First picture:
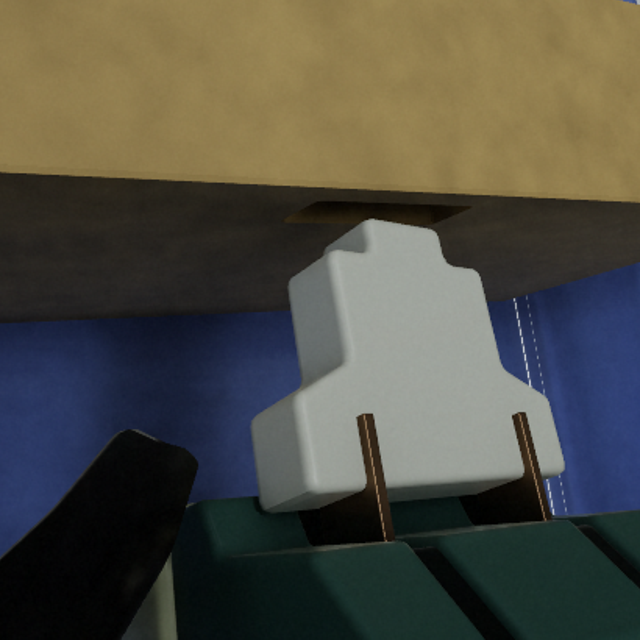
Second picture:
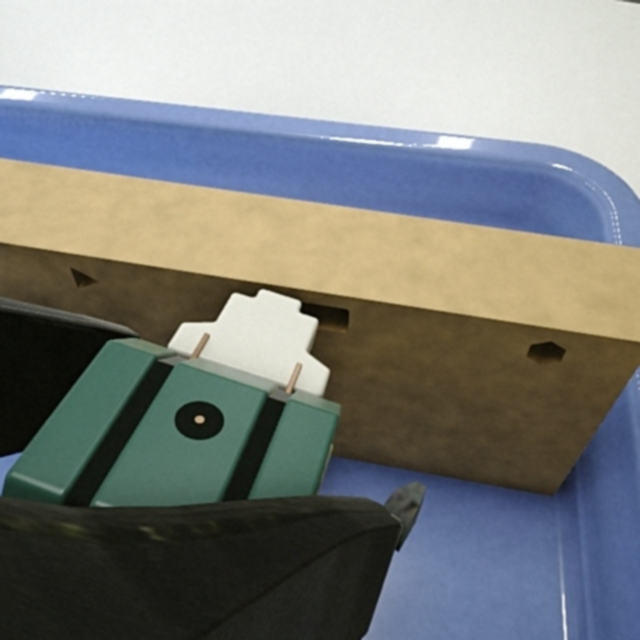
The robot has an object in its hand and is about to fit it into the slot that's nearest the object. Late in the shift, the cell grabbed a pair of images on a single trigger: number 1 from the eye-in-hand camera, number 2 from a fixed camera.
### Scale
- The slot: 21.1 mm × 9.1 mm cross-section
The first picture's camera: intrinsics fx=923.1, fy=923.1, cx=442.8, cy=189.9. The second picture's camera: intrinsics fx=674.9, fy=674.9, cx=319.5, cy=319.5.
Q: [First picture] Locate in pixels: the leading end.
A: [379, 237]

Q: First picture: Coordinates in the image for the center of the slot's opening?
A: [379, 214]

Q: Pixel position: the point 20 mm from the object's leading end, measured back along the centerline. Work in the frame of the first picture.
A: [416, 427]

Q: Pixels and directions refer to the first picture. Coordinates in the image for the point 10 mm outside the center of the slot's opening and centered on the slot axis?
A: [390, 300]

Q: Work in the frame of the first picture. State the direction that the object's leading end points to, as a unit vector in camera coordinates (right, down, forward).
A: [-0.20, -0.88, 0.43]

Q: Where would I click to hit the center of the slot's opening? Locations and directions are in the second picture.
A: [305, 314]

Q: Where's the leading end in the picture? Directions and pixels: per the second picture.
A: [279, 307]

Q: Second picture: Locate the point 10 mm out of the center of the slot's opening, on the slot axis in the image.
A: [296, 347]

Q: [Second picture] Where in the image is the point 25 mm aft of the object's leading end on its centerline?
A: [242, 381]

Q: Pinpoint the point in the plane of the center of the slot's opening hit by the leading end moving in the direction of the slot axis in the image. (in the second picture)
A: [283, 292]

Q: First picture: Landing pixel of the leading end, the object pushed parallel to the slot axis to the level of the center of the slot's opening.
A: [374, 196]

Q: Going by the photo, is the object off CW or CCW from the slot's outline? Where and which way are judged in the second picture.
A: It's off 7.8° CW.

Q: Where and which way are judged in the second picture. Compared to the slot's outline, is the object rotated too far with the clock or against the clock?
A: with

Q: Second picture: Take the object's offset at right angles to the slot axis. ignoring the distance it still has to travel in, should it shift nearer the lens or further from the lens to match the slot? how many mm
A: further from the lens, 5.8 mm

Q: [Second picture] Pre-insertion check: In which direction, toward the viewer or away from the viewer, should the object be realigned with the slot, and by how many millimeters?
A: Away from the viewer, 5.8 mm

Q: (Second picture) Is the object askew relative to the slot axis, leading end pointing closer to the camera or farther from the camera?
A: farther

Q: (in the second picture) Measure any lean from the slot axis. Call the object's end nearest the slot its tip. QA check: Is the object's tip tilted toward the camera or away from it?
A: The tip is tilted 10.7° away from the camera.

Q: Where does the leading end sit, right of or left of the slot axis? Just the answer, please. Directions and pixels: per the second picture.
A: left

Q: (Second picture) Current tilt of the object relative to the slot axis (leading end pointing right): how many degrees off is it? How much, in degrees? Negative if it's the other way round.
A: 5.7

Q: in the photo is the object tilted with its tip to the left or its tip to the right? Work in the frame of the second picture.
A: right
